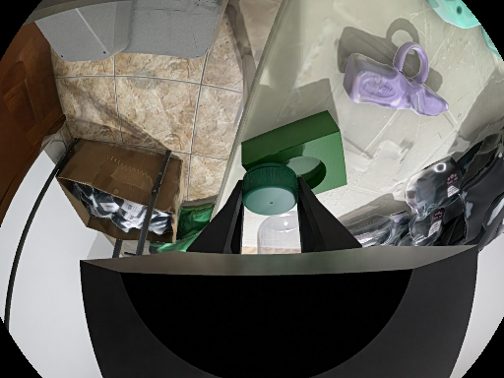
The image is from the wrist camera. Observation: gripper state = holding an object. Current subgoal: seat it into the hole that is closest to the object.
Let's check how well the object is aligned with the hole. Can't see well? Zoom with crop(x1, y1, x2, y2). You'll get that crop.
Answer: crop(130, 110, 340, 320)
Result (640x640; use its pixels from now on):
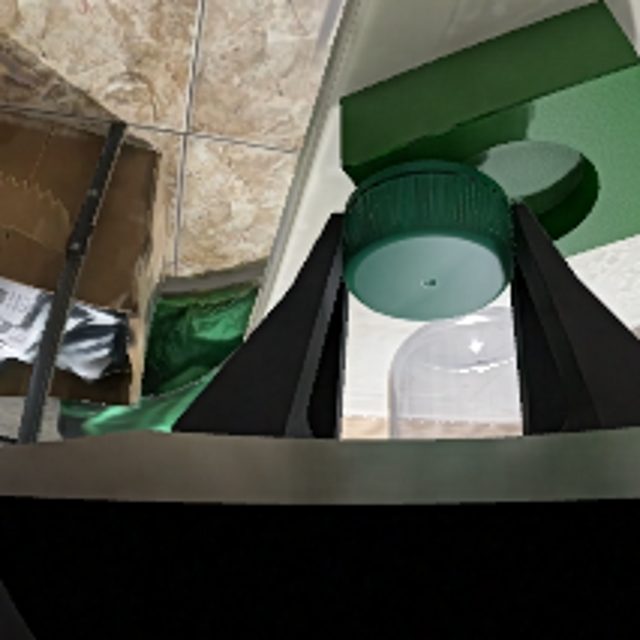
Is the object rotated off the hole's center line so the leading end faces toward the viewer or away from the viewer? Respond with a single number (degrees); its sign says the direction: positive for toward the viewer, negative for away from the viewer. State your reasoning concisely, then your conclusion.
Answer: If it were straight, the object would be seen about 51° from end-on
It's seen about 51° from end-on
Its rear end leans 51 - 51 = 0°
=> 0
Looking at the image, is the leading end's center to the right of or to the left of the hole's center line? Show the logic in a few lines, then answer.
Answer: Leading end at [427, 220], hole at [517, 203]
Gap along the axis ≈ 2.6 mm
Pushed straight in, it lands at [426, 212]
Its miss has a component of 90.7 px to the left
Scale that way ≈ 3.83 px/mm
Offset = 90.7 / 3.83 = 23.7 mm
=> left
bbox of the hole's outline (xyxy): [431, 140, 599, 255]
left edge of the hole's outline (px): [432, 220]
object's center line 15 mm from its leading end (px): [429, 268]
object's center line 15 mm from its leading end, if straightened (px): [433, 268]
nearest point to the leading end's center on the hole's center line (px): [519, 211]
